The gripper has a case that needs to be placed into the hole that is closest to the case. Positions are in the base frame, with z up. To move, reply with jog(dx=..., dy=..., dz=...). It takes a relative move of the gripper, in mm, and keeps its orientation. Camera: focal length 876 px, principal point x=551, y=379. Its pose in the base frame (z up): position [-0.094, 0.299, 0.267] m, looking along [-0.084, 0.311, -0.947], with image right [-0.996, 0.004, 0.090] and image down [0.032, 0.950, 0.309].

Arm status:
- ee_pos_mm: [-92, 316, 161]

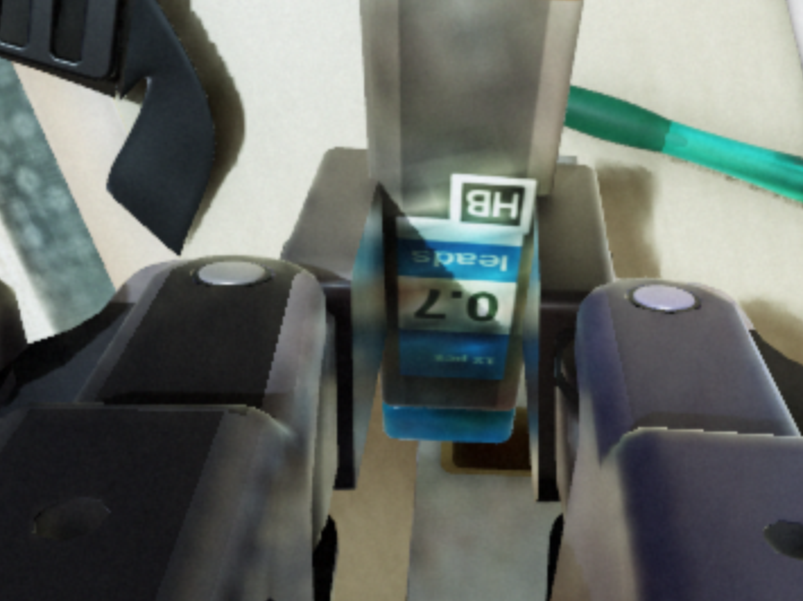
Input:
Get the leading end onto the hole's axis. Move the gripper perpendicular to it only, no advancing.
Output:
jog(dx=-12, dy=-3, dz=-9)
